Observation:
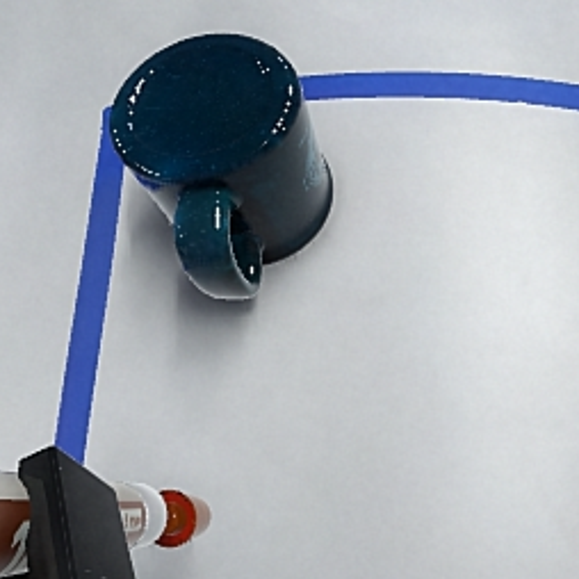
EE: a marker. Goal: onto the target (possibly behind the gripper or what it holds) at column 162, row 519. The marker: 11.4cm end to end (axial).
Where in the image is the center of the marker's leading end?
(136, 515)
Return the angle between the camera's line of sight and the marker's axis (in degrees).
20 deg
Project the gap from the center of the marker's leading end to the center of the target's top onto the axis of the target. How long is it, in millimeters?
18 mm
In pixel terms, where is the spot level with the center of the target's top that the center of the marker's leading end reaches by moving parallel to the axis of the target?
(162, 513)
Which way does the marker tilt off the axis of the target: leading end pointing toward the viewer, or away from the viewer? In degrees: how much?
Away, 6 deg
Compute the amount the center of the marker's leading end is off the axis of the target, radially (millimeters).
2 mm
